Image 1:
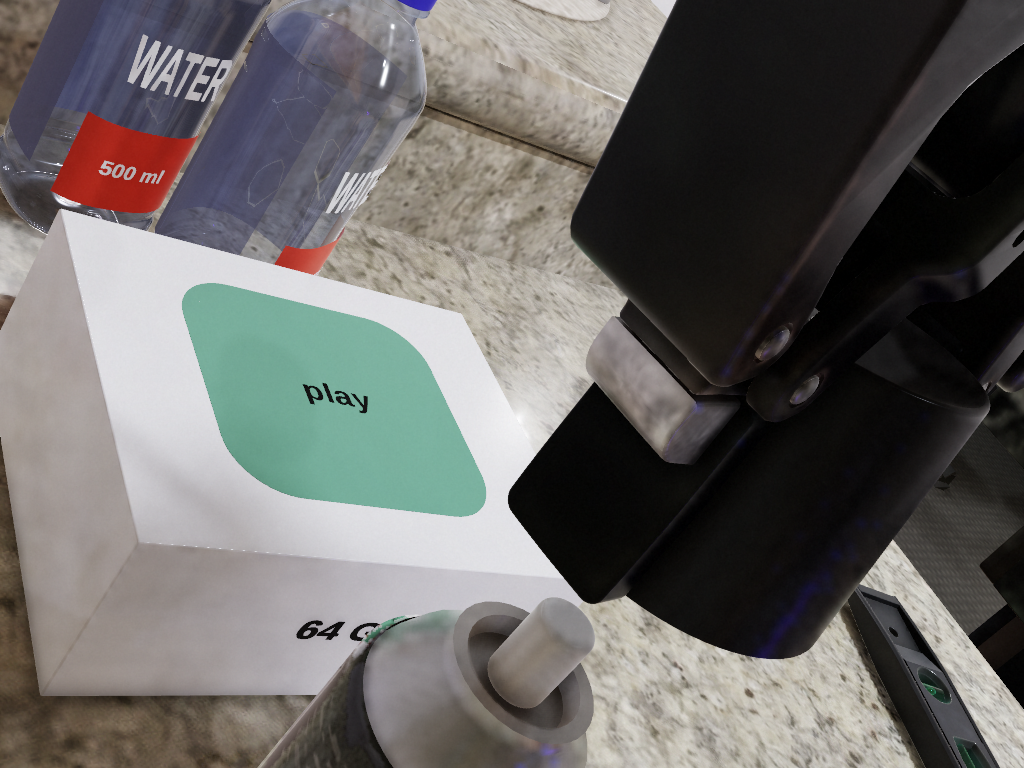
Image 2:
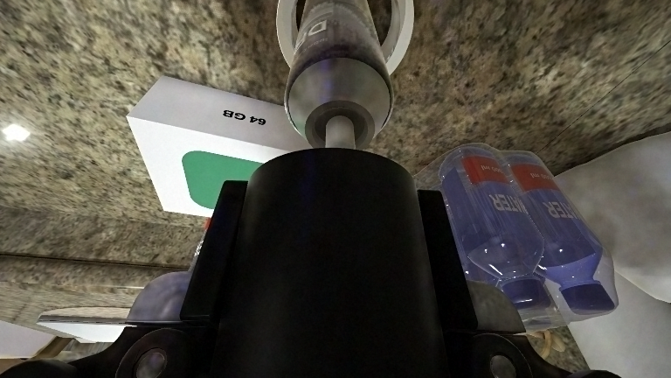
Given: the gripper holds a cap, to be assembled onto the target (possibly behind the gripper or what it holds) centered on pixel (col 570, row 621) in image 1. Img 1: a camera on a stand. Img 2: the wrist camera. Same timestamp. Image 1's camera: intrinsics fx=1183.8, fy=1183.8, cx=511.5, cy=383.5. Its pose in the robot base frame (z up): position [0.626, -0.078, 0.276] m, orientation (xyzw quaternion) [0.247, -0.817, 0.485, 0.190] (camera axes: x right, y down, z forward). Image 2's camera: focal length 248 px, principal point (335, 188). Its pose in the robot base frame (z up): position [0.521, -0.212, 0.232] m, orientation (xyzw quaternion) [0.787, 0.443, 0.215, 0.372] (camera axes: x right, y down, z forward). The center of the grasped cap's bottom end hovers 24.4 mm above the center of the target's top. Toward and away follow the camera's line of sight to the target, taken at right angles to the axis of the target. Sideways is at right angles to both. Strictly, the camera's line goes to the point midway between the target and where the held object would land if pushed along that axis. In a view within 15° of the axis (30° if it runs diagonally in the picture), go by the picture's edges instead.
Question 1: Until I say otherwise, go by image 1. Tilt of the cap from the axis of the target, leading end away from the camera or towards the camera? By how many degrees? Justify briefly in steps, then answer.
If it were straight, the cap would be seen about 62° from end-on
It's seen about 65° from end-on
Its back end leans 65 - 62 = 3° away from the camera, so its leading end points towards the camera
Answer: towards, 3°

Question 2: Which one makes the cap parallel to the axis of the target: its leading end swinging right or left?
left
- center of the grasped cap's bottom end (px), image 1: (680, 545)
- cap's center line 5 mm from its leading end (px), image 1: (696, 522)
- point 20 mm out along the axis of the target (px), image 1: (639, 547)
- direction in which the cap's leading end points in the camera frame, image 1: [-0.45, 0.81, 0.38]
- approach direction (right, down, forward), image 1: [-0.55, 0.70, 0.46]
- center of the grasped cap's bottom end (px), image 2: (331, 198)
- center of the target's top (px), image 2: (340, 154)
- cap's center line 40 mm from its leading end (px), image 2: (330, 347)
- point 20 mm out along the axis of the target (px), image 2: (341, 194)
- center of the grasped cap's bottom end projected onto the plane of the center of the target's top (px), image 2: (332, 147)
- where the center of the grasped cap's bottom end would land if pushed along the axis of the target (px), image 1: (594, 635)
